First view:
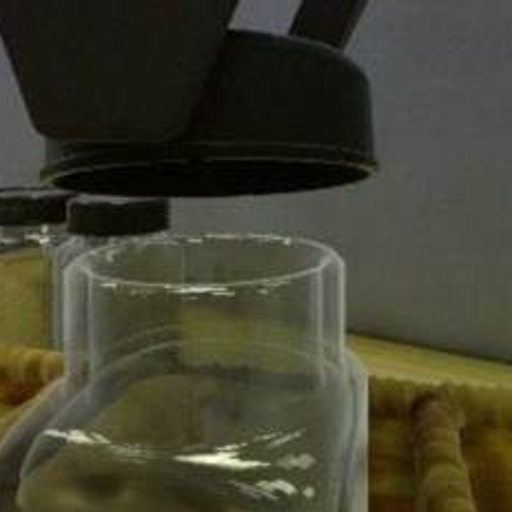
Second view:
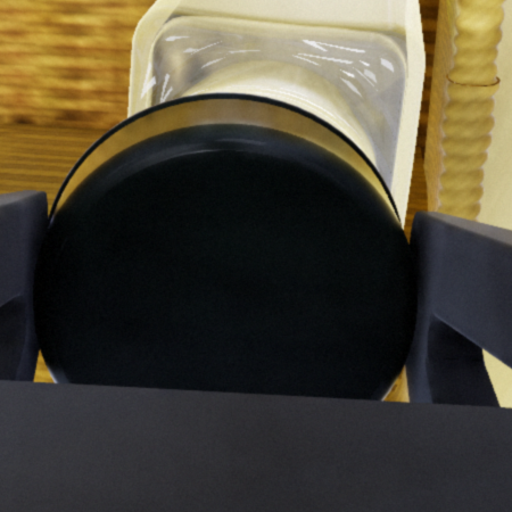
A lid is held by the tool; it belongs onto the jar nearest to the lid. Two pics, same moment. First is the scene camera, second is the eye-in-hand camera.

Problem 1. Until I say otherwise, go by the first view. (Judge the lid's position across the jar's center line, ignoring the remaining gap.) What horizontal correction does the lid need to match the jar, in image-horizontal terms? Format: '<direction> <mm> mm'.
left 1 mm

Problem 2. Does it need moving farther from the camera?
Yes.

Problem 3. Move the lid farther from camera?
Yes

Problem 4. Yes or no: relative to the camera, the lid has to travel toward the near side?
No

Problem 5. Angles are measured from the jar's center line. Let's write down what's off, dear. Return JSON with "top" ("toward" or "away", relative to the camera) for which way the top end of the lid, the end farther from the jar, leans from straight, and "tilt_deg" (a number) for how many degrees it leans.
{"top": "away", "tilt_deg": 10}
